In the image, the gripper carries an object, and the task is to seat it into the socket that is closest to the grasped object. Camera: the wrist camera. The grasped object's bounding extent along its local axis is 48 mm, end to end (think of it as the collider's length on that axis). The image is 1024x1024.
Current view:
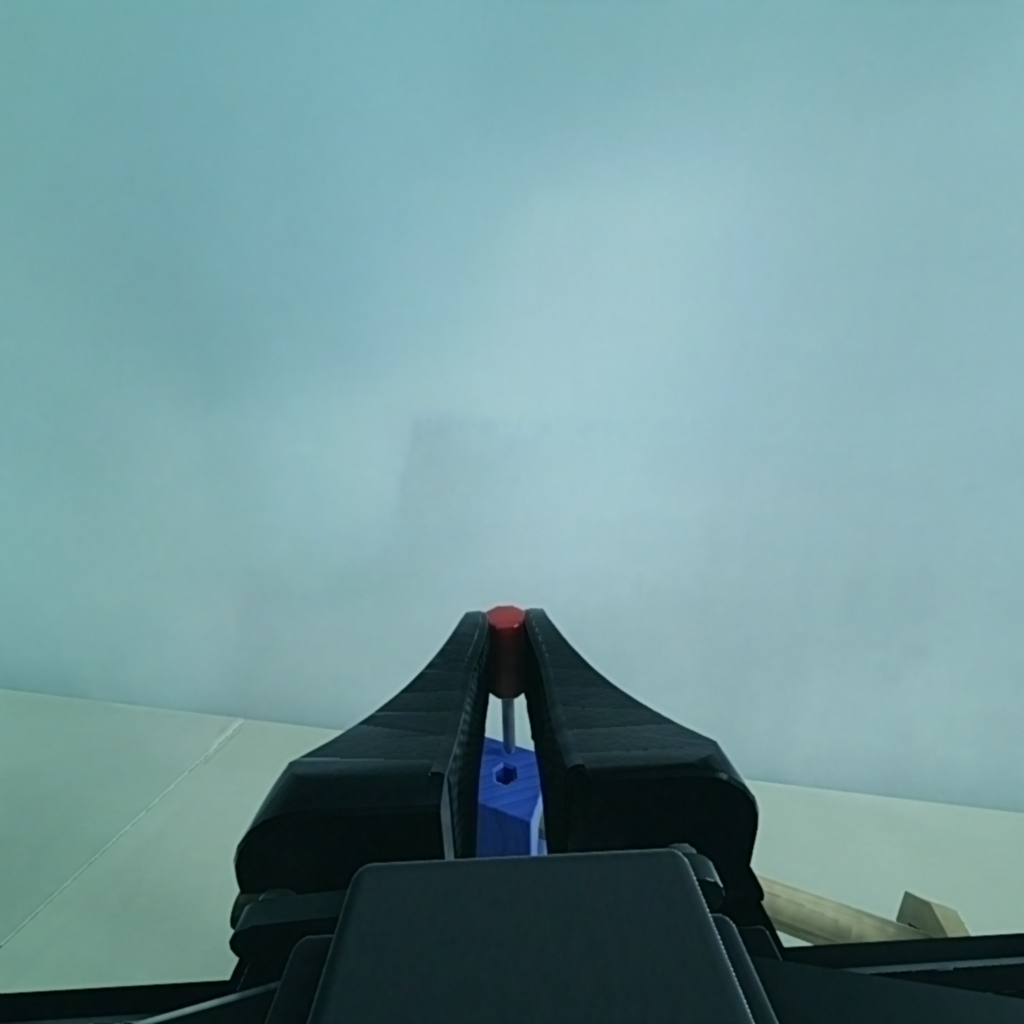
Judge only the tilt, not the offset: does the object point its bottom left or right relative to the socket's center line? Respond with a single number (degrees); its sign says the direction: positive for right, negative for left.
1
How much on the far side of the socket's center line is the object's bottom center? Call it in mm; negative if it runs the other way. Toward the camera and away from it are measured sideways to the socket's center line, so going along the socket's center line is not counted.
7
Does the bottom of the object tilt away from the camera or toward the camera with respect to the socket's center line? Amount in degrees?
Toward, 1°
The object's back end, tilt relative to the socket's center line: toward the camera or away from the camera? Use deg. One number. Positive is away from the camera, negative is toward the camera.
1
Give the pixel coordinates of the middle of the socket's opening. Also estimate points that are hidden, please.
(505, 773)
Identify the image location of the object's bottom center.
(509, 751)
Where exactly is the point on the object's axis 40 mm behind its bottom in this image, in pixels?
(505, 639)
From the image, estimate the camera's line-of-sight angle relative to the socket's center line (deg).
42°
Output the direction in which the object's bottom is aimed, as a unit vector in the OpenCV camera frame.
[0.03, 0.97, 0.23]
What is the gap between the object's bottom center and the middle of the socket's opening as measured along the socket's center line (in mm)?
1 mm
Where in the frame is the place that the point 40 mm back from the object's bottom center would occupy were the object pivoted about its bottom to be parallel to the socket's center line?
(507, 640)
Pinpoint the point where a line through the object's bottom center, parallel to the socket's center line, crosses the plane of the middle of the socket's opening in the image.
(509, 755)
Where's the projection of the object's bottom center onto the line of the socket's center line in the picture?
(505, 770)
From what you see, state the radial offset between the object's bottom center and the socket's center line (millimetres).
7 mm
